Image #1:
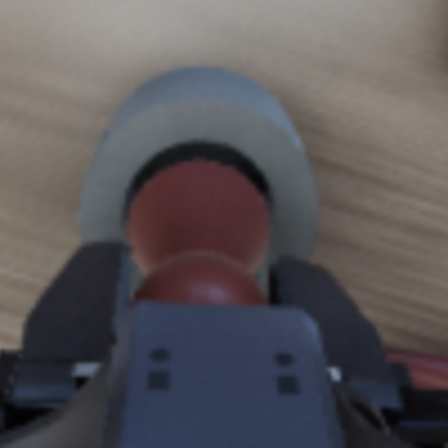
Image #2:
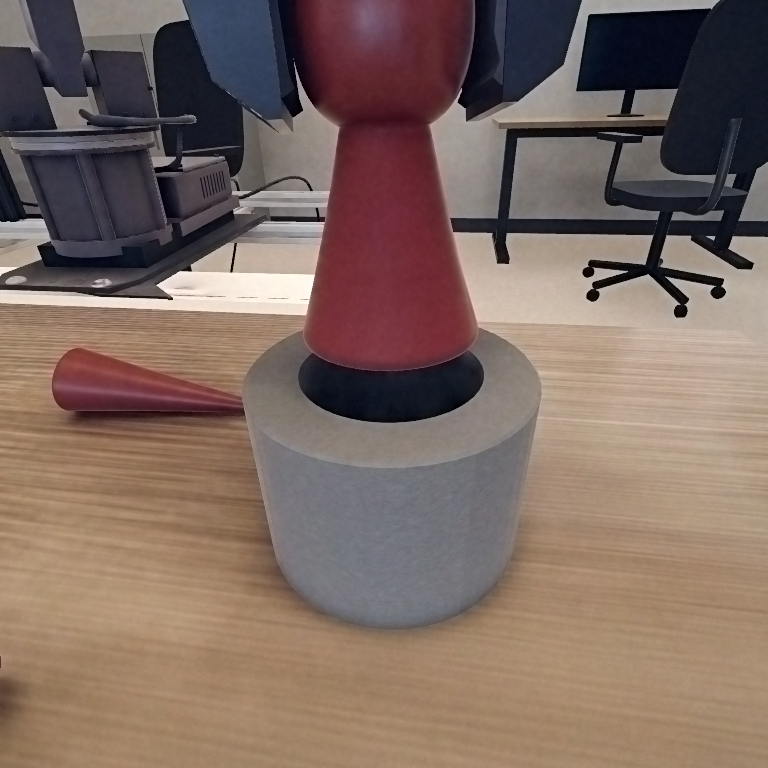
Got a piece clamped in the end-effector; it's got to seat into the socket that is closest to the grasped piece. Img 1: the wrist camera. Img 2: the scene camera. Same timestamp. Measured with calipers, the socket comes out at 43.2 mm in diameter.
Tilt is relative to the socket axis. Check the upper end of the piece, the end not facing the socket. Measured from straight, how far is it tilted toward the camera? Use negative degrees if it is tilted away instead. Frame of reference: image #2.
-4°
